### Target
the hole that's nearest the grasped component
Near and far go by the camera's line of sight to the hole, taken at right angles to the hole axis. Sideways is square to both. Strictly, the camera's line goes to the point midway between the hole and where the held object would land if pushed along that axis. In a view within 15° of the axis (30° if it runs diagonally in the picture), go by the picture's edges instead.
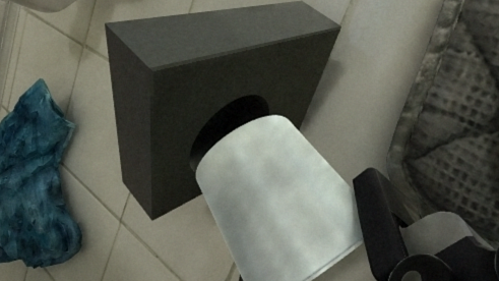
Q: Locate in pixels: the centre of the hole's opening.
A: x=232, y=137
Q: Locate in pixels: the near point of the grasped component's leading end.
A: x=224, y=133
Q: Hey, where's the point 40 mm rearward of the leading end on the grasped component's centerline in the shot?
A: x=312, y=253
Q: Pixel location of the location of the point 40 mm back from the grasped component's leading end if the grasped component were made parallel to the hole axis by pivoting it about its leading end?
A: x=331, y=235
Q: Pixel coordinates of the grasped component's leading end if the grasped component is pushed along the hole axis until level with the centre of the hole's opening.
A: x=211, y=119
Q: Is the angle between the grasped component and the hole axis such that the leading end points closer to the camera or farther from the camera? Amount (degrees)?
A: closer, 5°
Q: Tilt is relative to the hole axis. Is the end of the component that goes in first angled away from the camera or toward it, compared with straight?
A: toward
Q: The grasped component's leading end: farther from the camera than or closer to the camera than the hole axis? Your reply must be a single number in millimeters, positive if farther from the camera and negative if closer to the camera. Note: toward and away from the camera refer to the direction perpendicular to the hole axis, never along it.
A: -19.4
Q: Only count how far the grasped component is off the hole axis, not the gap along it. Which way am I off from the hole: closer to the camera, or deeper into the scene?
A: Closer to the camera.
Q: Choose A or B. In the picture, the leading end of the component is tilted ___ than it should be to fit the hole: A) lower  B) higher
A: B
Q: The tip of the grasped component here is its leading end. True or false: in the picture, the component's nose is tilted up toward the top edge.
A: True
